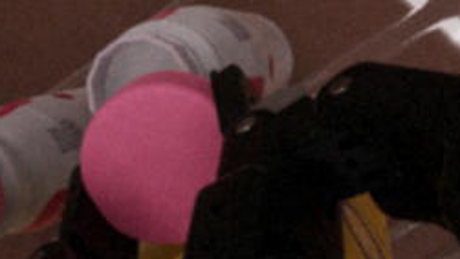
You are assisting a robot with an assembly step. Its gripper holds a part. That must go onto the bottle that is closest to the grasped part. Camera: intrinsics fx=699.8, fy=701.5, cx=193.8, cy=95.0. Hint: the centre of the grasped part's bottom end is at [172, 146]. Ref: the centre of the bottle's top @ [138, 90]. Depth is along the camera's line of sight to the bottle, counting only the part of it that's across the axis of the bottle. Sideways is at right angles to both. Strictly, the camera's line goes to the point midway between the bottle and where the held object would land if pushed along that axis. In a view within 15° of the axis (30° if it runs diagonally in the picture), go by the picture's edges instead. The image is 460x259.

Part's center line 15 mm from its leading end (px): [164, 161]
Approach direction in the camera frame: [0.23, -0.09, 0.97]
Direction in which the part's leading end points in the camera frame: [0.10, -0.18, 0.98]
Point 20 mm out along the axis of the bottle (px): [116, 96]
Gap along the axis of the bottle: 30.6 mm
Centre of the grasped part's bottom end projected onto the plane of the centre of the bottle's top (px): [198, 129]
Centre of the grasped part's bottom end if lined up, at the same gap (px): [102, 100]
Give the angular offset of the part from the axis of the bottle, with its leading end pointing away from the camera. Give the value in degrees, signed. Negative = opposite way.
5
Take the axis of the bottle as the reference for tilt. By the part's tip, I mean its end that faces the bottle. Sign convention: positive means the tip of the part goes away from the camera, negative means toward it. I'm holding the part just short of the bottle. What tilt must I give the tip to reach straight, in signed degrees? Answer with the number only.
-5
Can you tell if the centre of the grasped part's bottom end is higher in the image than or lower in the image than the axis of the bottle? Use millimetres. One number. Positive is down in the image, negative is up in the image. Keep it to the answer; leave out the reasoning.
17.8
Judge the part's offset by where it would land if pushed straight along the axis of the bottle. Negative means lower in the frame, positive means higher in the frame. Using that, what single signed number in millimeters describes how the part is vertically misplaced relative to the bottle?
-17.8 mm
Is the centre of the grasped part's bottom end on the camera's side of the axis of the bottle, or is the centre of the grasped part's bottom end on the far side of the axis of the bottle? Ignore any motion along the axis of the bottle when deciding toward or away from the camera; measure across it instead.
Camera's side
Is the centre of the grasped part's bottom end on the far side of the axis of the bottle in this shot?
No
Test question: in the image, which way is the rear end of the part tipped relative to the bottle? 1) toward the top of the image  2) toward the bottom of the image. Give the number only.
2
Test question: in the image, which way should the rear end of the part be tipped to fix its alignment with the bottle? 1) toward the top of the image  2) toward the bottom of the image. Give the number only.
1
